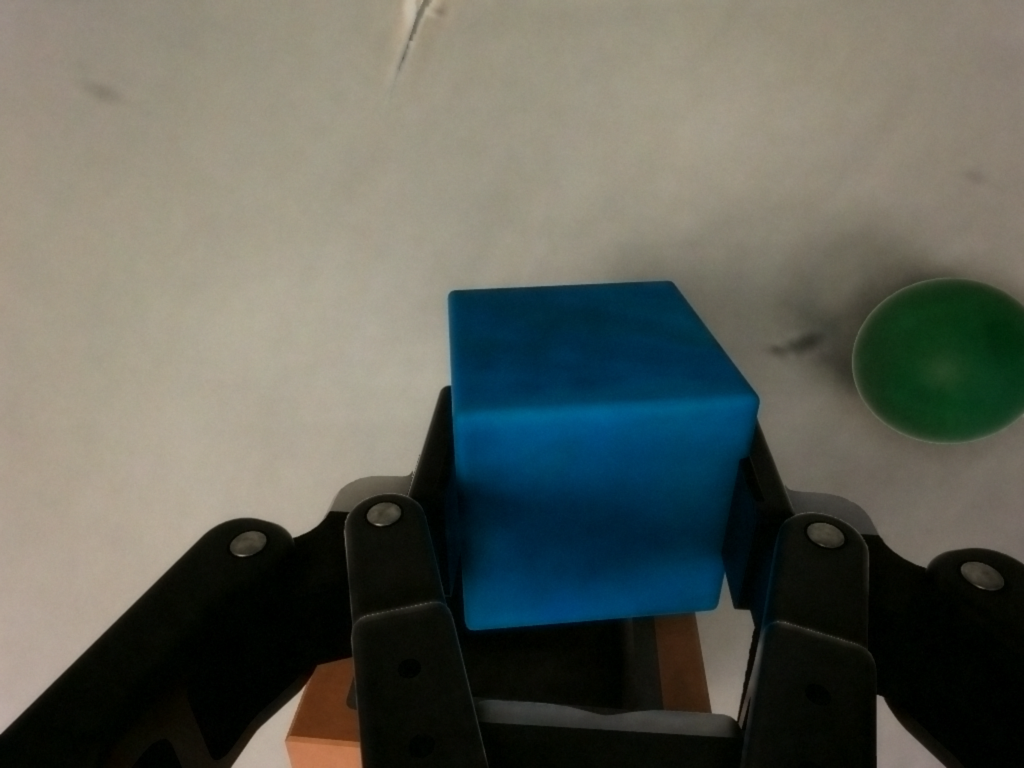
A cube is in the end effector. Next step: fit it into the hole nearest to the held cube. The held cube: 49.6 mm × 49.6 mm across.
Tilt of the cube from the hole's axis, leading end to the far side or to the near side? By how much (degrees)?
Near side, 1°
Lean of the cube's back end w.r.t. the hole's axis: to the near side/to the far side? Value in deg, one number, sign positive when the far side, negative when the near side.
+1
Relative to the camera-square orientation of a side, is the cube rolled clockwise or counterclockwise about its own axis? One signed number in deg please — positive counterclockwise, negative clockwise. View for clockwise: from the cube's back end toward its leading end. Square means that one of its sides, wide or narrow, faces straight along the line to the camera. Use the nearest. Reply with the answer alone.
+12
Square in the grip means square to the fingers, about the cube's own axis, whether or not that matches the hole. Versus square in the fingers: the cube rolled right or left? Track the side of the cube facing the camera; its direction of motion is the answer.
Right
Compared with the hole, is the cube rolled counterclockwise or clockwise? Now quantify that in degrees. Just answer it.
Counterclockwise, 10°
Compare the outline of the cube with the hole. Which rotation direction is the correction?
Clockwise
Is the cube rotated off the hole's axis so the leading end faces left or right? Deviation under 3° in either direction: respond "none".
none
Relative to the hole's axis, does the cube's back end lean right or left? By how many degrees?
Left, 1°
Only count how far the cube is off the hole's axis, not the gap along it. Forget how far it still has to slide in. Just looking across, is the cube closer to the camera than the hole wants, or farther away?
farther away
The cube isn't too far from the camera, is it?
Yes, it is.
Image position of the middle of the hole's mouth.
(515, 596)
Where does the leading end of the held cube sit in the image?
(572, 534)
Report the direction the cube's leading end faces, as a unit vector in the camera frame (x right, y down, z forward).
[0.01, 0.86, 0.51]
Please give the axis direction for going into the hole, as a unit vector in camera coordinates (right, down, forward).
[-0.01, 0.85, 0.52]
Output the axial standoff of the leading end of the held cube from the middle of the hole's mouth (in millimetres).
16.6 mm
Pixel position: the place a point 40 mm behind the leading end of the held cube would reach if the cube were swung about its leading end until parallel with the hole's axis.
(583, 381)
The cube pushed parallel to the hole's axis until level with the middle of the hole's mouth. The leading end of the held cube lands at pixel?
(569, 586)
